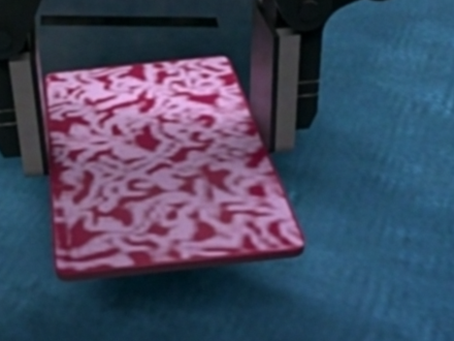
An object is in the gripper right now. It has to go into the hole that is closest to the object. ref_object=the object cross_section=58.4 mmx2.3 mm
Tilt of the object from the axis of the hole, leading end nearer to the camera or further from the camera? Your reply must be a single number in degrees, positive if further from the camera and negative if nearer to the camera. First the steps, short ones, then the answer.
If it were straight, the object would be seen about 39° from end-on
It's seen about 32° from end-on
Its tail end leans 39 - 32 = 7° nearer to the camera, so its leading end points further from the camera
Final answer: 7

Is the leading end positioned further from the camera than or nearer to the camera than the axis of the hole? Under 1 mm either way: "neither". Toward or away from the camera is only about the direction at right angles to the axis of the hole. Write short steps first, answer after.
Leading end at [136, 67], hole at [130, 21]
Gap along the axis ≈ 21.3 mm
Pushed straight in, it lands at [132, 28]
Its miss has a component of 7.1 px further from the camera
Scale that way ≈ 2.41 px/mm
Offset = 7.1 / 2.41 = 2.9 mm
Final answer: Further

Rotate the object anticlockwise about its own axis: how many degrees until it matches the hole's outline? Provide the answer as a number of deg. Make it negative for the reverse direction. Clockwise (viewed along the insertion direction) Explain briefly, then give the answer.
Across its leading end, its midline runs from [47, 76] to [225, 58]
Matched to the hole, that would run from [46, 69] to [224, 65]
So it's rolled about 5° anticlockwise
Final answer: -5

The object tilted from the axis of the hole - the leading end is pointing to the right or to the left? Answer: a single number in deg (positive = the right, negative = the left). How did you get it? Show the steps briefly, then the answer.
Leading end at [136, 67]
50 mm back along its center line: [158, 163]
If it were straight, that would be at [148, 182]
The difference has a component of 12.3 px to the right
At about 3.72 px/mm, that's 12.3 / 3.72 = 3.3 mm
Its tail end leans asin(3.3 / 50) = 4° that way, so its leading end points to the left
Final answer: -4

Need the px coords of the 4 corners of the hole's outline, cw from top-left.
[40, 15], [220, 17], [218, 27], [40, 25]

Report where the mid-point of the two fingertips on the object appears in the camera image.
[154, 139]

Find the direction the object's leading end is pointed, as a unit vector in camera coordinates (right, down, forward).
[-0.07, -0.47, 0.88]
